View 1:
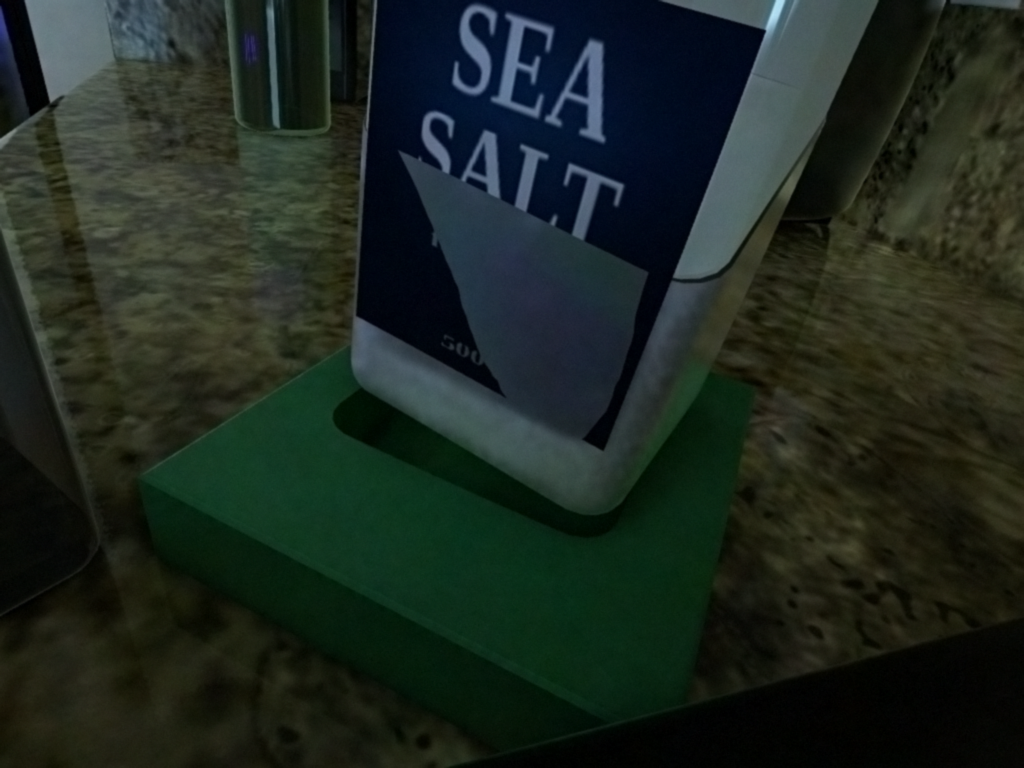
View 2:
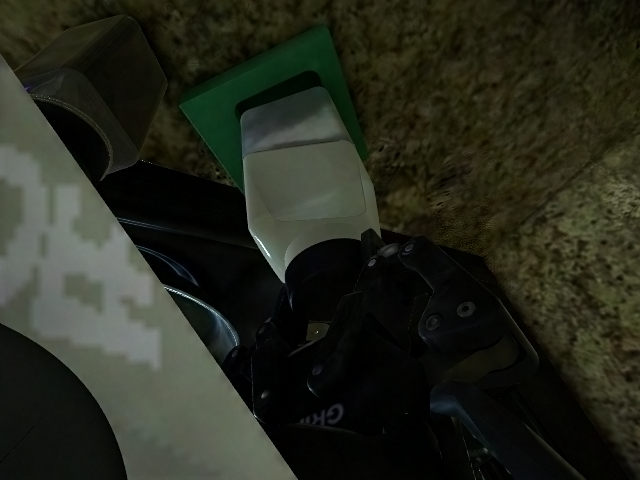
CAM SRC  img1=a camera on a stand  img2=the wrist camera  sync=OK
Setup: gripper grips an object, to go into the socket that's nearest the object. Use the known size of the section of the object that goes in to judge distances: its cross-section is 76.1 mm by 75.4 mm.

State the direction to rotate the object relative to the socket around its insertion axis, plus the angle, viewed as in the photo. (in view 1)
counterclockwise, 7°
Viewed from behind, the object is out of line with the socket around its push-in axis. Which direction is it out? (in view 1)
Clockwise
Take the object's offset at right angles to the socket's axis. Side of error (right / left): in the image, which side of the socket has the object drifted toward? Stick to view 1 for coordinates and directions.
Right
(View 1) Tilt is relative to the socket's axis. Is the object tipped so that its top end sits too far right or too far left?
right
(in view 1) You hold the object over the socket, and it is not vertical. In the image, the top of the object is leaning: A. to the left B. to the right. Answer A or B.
B
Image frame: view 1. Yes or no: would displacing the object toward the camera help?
No
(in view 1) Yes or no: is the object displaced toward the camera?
Yes
